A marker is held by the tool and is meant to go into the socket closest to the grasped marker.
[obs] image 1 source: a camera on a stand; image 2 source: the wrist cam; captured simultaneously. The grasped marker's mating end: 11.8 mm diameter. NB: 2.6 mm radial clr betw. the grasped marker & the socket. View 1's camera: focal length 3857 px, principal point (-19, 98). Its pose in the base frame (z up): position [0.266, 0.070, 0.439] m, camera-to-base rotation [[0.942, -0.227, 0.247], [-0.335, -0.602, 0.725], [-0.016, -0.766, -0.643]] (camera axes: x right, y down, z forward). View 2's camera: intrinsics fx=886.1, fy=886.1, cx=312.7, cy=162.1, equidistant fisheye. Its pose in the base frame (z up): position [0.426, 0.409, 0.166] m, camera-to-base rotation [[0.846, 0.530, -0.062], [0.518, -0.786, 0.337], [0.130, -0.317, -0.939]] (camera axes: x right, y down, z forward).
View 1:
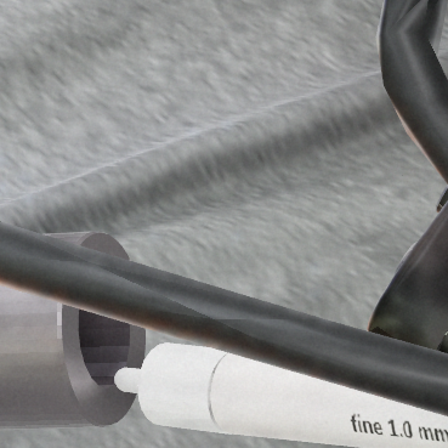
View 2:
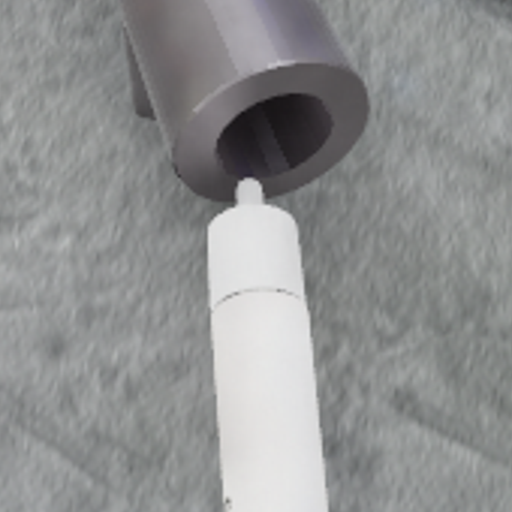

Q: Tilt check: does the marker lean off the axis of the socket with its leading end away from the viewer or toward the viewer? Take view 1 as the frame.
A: away
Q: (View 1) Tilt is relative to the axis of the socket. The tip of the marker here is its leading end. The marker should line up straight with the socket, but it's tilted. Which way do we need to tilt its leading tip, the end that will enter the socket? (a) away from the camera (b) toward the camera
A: b
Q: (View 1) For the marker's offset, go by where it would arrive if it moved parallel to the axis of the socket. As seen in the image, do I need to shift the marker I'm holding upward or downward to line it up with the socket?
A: upward
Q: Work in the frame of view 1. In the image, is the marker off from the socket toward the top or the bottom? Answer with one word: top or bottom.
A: bottom
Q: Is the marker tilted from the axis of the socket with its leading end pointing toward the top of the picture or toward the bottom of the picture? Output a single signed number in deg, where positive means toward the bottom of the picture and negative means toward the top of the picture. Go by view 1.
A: -7
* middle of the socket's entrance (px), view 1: (104, 328)
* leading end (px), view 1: (117, 378)
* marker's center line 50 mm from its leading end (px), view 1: (399, 412)
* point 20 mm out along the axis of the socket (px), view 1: (230, 323)
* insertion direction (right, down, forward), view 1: [-0.89, 0.06, 0.46]
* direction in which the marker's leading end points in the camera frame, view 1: [-0.75, -0.04, 0.66]
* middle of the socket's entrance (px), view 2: (274, 138)
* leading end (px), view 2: (248, 181)
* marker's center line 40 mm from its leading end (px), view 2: (271, 452)
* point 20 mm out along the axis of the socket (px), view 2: (329, 257)
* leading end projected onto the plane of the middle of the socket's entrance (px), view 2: (244, 172)
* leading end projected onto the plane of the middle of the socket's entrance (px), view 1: (106, 378)
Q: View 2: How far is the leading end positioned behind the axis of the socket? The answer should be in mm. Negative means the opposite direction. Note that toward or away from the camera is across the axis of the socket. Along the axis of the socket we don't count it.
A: 4.5
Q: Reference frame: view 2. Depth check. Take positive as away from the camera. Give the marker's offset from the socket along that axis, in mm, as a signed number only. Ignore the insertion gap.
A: +4.5
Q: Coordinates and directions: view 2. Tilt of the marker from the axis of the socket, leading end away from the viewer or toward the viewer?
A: away
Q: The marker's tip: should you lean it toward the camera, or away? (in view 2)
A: toward
